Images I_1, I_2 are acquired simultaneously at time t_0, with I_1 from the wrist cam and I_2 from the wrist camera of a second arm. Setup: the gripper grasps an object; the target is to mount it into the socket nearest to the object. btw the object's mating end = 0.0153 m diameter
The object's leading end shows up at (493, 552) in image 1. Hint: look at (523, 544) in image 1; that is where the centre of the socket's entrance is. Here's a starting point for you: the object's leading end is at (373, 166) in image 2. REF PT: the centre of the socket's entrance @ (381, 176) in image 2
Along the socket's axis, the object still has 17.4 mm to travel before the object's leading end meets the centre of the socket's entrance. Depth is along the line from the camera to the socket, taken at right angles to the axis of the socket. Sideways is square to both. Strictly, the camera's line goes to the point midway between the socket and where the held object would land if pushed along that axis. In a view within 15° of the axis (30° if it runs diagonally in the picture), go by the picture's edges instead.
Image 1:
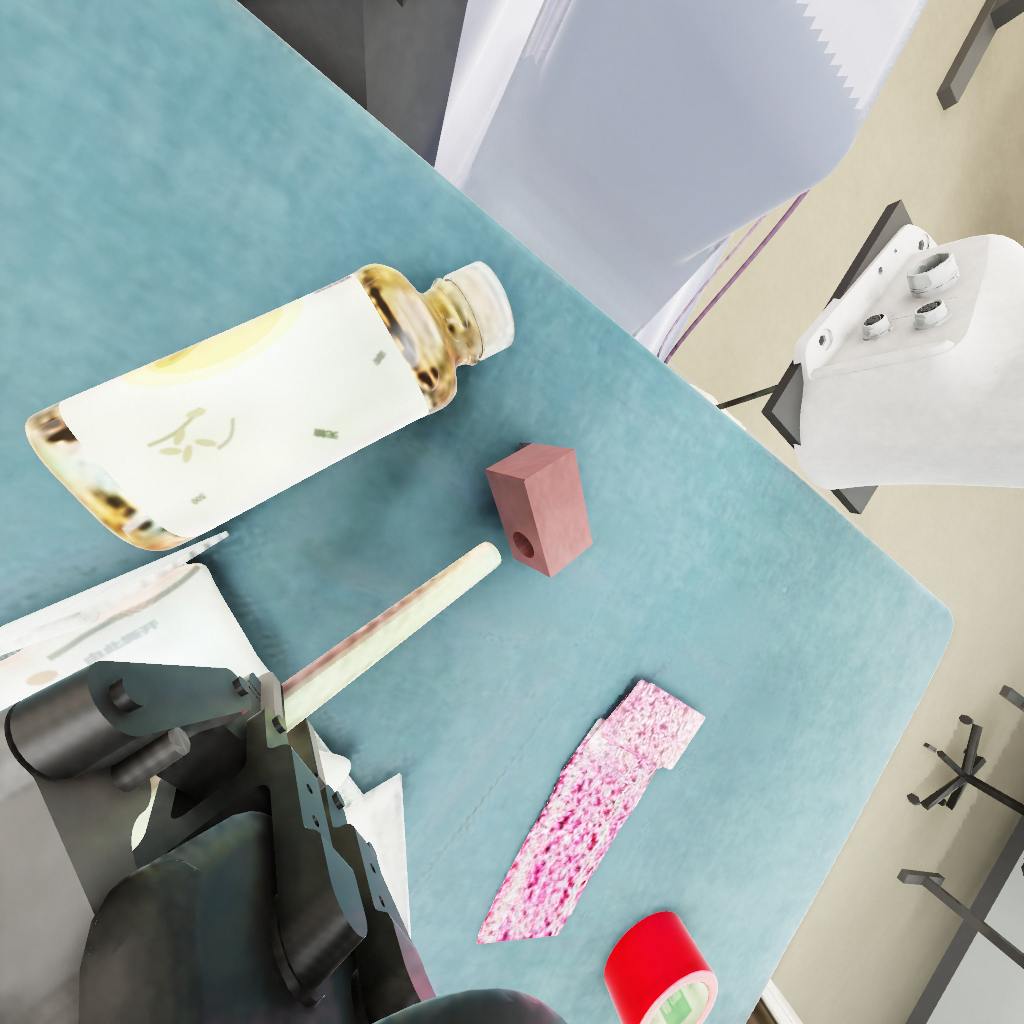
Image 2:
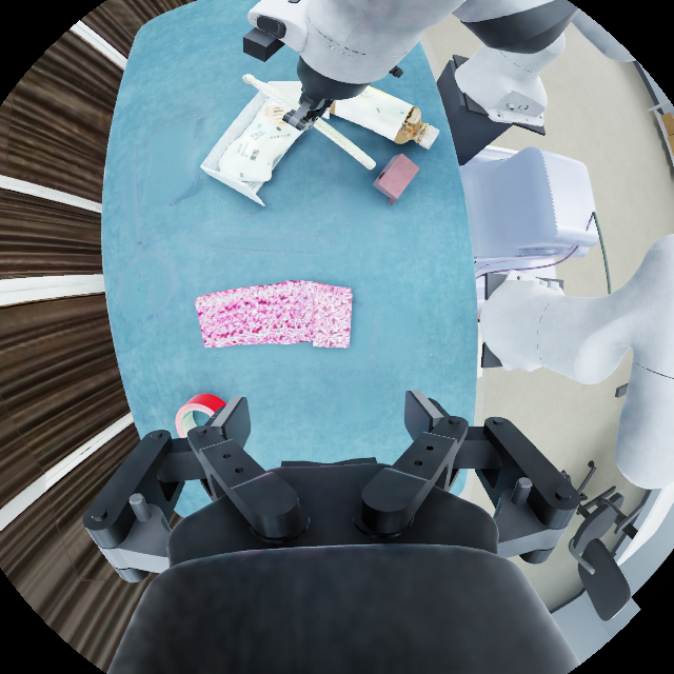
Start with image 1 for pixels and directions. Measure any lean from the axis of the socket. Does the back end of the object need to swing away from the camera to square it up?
Yes
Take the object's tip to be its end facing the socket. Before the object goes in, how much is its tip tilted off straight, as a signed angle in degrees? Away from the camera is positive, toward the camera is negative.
+6°
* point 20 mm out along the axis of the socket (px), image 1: (496, 564)
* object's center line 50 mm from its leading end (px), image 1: (418, 608)
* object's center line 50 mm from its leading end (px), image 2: (347, 145)
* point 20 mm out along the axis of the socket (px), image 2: (370, 168)
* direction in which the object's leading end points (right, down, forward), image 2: [0.76, 0.42, 0.49]
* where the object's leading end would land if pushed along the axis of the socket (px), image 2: (382, 173)
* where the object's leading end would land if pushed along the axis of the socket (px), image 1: (516, 535)
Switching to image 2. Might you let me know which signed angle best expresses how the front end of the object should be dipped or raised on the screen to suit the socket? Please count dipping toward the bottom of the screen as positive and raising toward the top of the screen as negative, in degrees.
-4°
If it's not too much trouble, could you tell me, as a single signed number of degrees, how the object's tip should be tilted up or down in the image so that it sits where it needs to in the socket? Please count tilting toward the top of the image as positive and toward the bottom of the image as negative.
+4°
